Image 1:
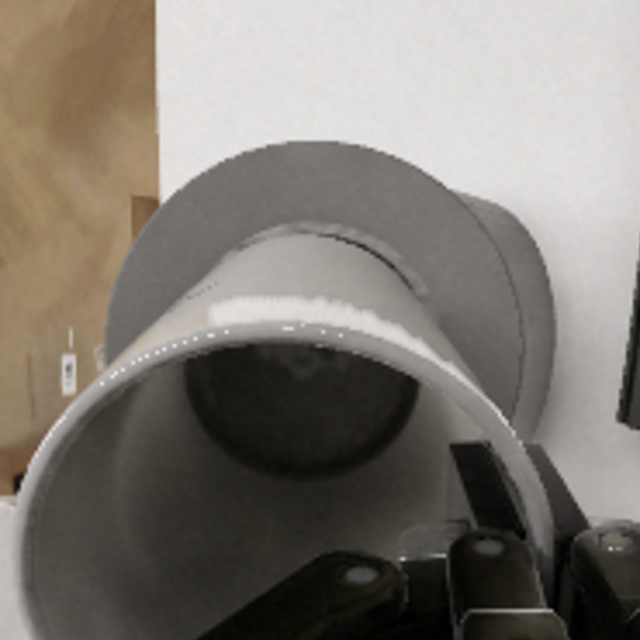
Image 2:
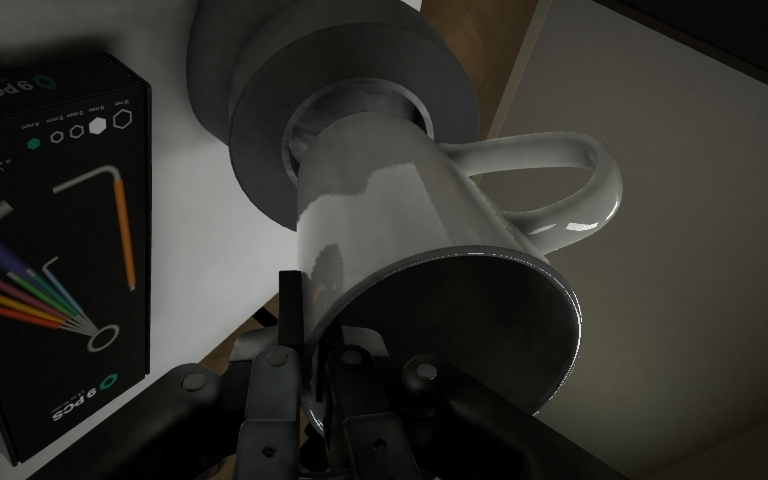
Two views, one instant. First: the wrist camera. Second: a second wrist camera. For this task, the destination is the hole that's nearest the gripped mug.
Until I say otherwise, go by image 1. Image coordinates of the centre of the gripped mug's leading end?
[303, 359]

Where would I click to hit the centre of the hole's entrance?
[311, 351]

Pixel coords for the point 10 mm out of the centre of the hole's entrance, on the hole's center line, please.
[309, 353]

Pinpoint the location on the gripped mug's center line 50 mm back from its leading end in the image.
[297, 421]

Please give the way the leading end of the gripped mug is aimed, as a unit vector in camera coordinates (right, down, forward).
[-0.02, -0.41, 0.91]

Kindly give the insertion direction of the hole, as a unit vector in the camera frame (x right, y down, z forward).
[0.02, -0.22, 0.98]

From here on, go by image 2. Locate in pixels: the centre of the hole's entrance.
[359, 148]

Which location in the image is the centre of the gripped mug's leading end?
[370, 181]

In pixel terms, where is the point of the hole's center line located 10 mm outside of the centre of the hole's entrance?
[362, 160]

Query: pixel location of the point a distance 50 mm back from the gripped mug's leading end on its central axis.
[391, 234]

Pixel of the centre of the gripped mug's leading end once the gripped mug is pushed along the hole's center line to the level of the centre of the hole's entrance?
[360, 148]

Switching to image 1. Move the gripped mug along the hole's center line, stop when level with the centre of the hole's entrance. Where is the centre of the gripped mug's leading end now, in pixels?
[309, 351]

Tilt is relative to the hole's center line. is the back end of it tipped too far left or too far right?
right

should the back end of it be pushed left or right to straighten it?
left

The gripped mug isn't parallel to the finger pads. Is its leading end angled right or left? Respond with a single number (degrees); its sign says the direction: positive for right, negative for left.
1

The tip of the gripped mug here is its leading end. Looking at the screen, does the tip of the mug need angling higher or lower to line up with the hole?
Lower

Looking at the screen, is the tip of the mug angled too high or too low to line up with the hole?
Too high
